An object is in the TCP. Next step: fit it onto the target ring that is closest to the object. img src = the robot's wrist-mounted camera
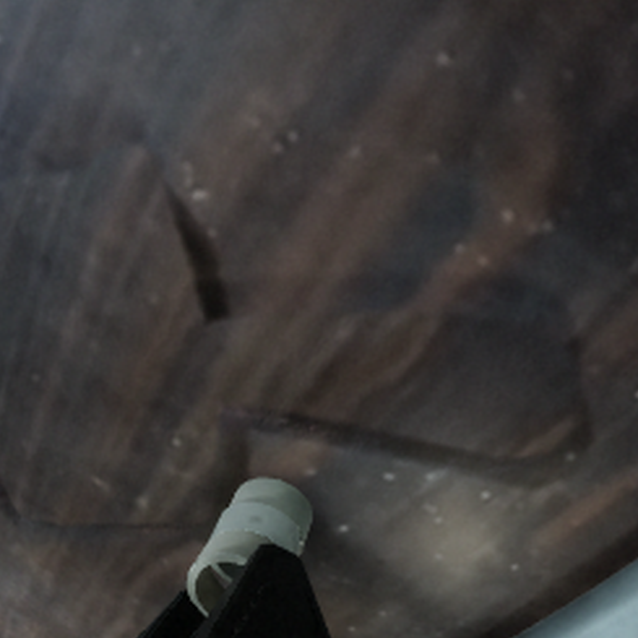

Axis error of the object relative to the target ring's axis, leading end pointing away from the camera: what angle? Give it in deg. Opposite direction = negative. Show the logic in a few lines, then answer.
If it were straight, the object would be seen about 51° from end-on
It's seen about 38° from end-on
Its rear end leans 51 - 38 = 13° towards the camera, so its leading end points away from the camera
Answer: +13
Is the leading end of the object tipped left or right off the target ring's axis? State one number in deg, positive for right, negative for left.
+4
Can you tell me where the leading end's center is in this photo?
(246, 568)
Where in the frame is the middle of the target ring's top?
(247, 562)
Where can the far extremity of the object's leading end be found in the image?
(232, 600)
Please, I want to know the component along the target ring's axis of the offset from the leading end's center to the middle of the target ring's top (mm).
3.8 mm
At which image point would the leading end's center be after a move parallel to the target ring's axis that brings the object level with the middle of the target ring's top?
(251, 557)
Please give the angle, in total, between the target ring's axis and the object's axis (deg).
13°
